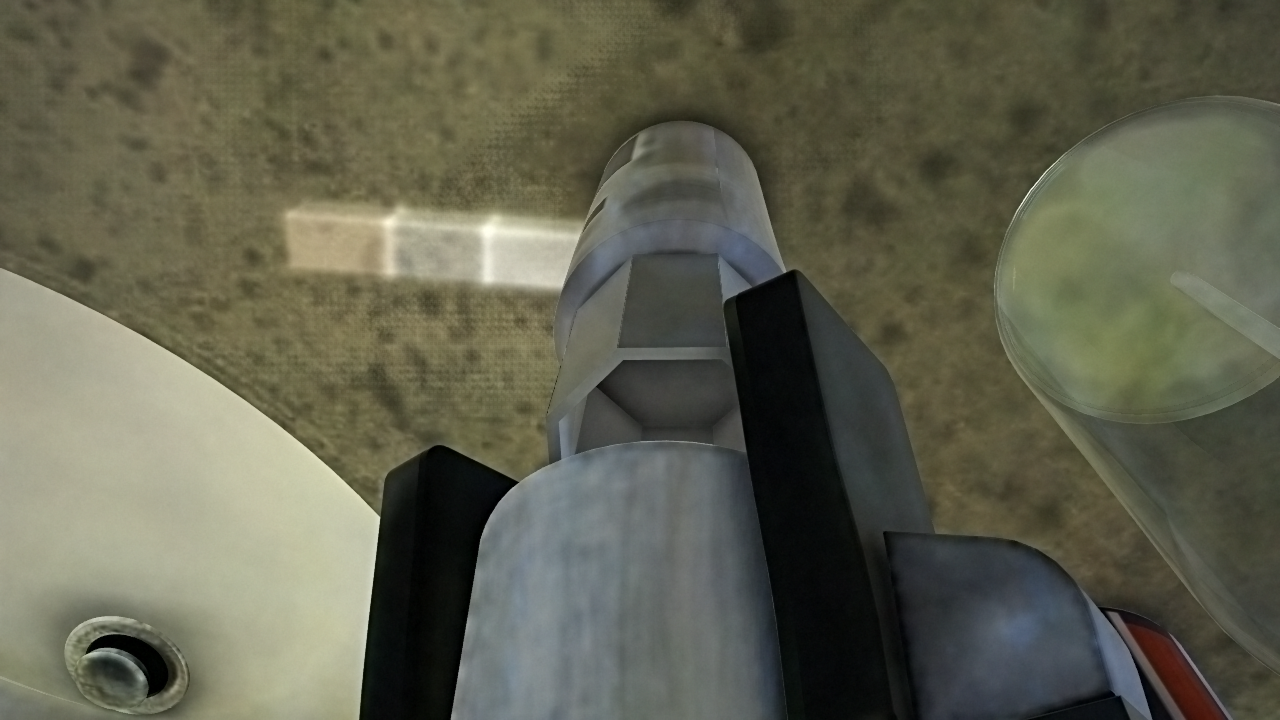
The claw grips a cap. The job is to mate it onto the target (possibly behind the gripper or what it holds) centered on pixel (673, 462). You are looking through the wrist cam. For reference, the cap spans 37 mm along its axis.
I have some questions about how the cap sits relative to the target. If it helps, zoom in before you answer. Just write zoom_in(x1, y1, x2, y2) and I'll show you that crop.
zoom_in(500, 90, 1130, 720)
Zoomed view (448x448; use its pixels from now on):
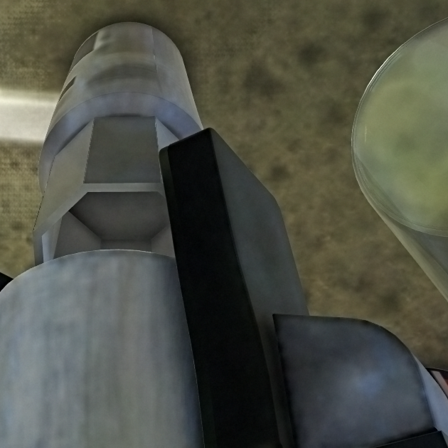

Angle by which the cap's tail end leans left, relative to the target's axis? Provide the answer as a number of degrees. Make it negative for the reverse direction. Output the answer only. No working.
0

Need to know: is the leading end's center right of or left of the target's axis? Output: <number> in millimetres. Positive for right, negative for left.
0

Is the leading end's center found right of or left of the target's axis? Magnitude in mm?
0 mm

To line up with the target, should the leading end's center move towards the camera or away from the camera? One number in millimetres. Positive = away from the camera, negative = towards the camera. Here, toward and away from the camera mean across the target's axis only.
0

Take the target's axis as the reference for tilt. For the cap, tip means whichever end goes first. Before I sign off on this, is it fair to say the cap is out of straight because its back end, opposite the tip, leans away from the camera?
Yes

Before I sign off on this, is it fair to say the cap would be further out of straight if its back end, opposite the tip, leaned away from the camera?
Yes

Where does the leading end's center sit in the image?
(118, 324)

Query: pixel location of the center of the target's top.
(123, 265)

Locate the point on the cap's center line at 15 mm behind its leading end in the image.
(114, 430)

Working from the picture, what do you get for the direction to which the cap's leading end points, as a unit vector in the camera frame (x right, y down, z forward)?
[0.05, -0.70, 0.71]

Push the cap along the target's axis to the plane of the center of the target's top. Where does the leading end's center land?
(120, 265)

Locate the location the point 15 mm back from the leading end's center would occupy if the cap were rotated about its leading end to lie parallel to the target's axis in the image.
(116, 401)

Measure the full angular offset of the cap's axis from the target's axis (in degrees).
21°
